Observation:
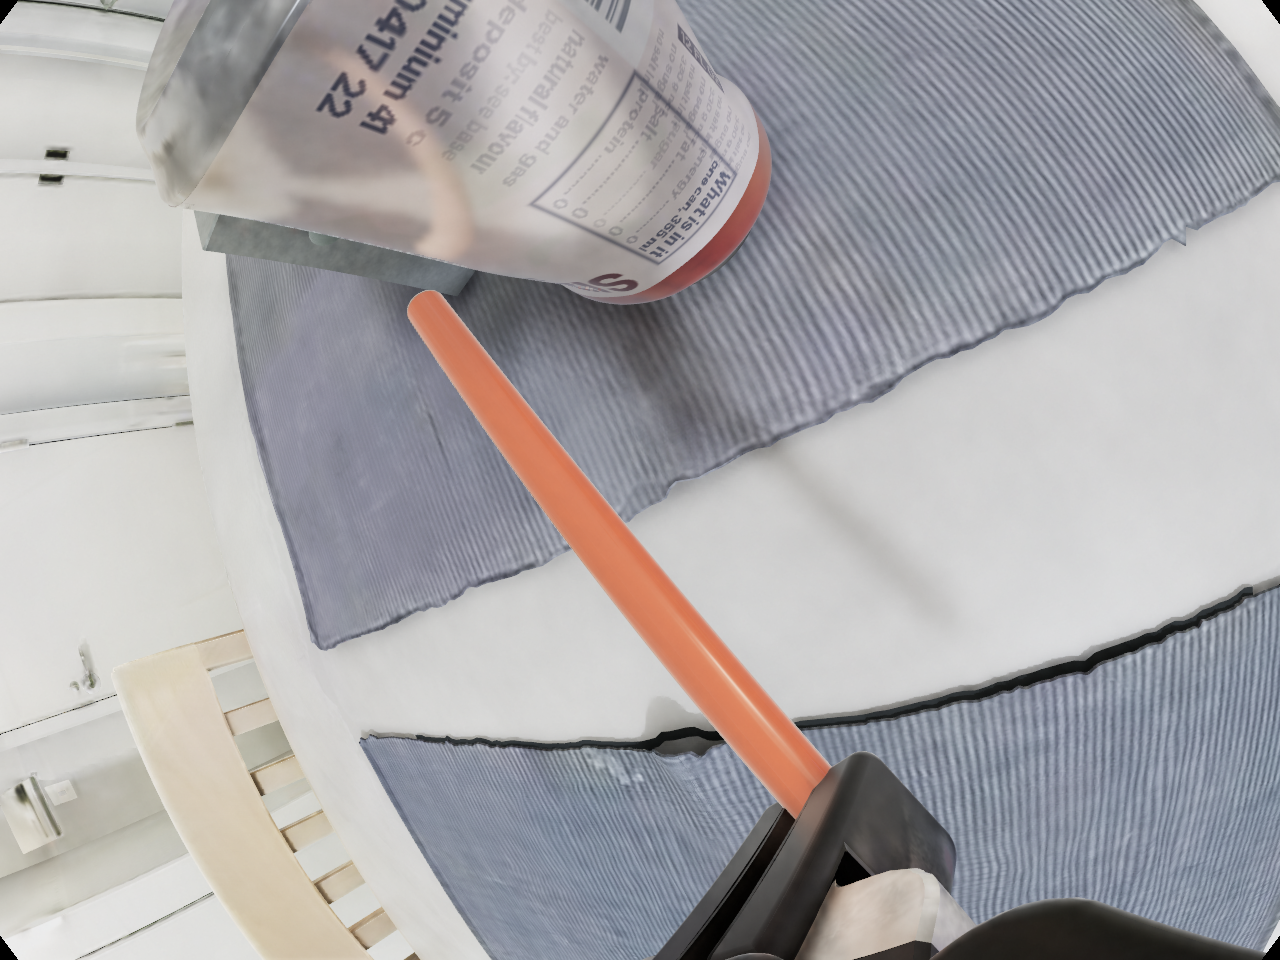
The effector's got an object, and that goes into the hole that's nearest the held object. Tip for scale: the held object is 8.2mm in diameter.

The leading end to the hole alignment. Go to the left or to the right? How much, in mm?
8.9 mm left
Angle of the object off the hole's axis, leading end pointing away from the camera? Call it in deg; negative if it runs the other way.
+10
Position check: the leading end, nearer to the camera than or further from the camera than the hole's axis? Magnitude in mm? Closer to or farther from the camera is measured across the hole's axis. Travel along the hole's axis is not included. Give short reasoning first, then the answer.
Leading end at x=425, y=306, hole at x=327, y=228
Gap along the axis ≈ 47.8 mm
Pushed straight in, it lands at x=348, y=195
Its miss has a component of 15.0 px nearer to the camera
Scale that way ≈ 2.95 px/mm
Offset = 15.0 / 2.95 = 5.1 mm
Answer: 5.1 mm nearer
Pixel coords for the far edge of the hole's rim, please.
x=335, y=241
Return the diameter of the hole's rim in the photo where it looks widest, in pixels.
41
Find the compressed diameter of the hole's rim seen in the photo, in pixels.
30
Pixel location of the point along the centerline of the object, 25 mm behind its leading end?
x=479, y=381
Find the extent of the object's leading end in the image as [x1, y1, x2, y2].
[406, 289, 443, 324]
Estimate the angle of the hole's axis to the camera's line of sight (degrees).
37
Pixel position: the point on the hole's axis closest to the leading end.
x=398, y=345
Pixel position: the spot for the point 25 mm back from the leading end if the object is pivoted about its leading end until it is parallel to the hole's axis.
x=487, y=392
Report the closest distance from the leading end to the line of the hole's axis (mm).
10.2
